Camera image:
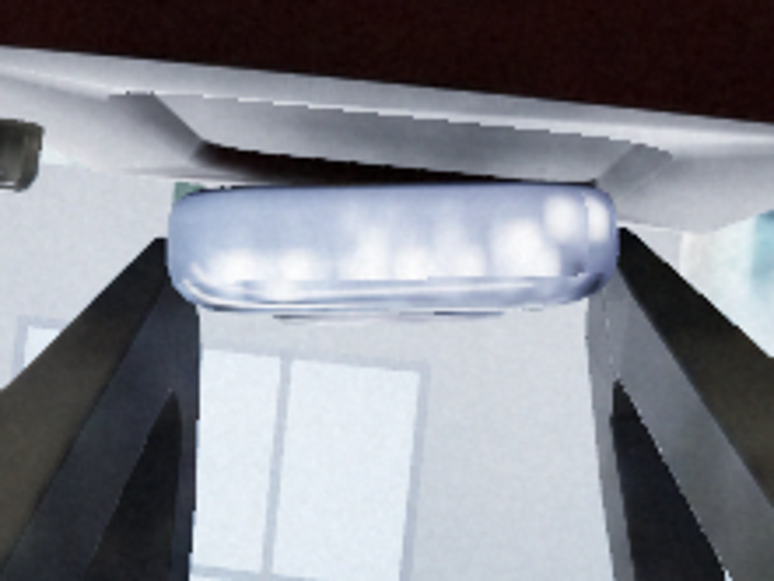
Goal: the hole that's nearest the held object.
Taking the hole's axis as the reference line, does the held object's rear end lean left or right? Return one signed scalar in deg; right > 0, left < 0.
7

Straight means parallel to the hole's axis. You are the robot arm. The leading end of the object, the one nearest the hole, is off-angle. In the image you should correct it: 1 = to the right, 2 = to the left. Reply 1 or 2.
1

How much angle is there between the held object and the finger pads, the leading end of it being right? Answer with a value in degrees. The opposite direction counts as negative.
0

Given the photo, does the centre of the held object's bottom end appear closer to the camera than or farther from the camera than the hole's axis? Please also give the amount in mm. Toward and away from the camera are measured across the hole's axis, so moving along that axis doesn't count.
Hard to tell from this view: somewhere between 3.0 mm closer and 8.0 mm farther. I'd look again from closer, or from another side.

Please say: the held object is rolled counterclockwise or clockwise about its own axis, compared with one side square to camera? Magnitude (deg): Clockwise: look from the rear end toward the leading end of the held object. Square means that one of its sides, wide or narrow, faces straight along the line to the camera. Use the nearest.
2° clockwise
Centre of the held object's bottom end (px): [387, 204]
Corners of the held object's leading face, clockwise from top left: [154, 183], [633, 175], [548, 217], [214, 223]
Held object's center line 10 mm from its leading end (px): [389, 308]
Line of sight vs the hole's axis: 82°
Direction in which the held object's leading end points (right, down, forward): [-0.03, -0.99, 0.12]
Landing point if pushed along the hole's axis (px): [392, 163]
